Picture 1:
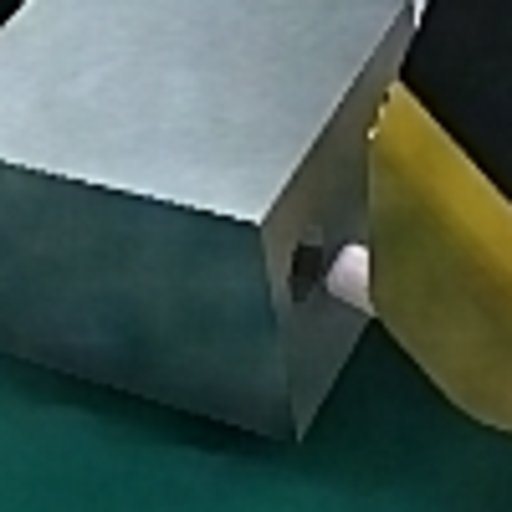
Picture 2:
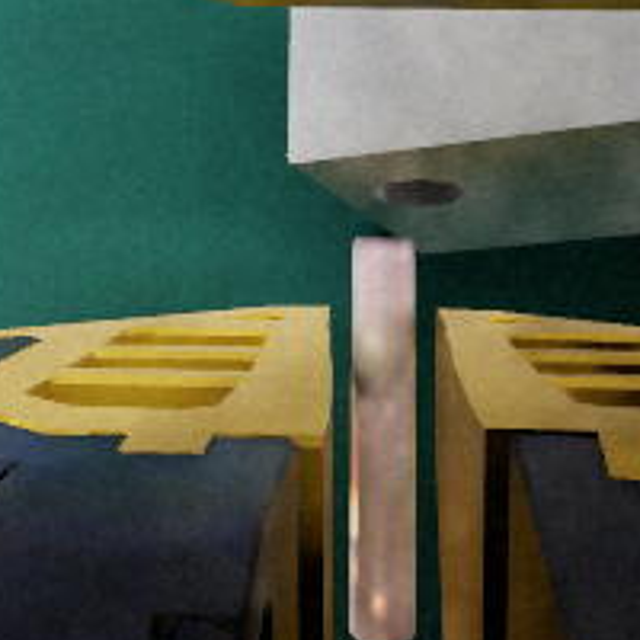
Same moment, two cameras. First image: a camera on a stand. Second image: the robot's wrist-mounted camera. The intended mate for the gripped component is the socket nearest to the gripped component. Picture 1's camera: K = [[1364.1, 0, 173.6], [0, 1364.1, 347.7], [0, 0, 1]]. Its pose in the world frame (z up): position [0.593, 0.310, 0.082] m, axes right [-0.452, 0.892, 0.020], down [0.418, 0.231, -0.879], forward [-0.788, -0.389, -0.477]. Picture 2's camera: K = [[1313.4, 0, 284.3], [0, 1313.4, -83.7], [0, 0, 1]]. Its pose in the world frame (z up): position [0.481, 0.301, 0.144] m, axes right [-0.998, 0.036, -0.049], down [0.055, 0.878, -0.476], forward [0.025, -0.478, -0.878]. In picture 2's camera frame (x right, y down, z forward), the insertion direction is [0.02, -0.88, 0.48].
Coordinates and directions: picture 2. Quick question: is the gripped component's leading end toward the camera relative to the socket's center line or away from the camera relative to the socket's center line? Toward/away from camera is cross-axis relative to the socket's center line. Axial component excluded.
Toward

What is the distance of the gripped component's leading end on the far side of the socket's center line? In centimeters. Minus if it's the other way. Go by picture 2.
-0.25

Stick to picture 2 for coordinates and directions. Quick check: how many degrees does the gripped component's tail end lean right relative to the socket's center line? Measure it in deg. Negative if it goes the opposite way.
-1

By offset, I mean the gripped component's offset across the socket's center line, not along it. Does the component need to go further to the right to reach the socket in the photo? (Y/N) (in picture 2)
Y

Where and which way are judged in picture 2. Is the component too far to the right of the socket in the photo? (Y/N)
N

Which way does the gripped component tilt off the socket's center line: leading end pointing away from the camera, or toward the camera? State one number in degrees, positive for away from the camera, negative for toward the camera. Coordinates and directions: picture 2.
-15

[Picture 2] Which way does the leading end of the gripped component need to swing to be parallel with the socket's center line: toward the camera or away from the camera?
Away
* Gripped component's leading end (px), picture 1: (338, 265)
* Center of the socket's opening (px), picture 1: (306, 264)
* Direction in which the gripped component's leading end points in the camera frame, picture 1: [-0.83, -0.48, 0.31]
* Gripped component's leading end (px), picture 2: (383, 238)
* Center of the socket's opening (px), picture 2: (418, 193)
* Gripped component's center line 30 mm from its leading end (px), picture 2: (382, 599)
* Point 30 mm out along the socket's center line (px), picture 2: (428, 547)
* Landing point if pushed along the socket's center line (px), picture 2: (382, 185)
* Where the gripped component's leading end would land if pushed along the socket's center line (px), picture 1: (293, 254)
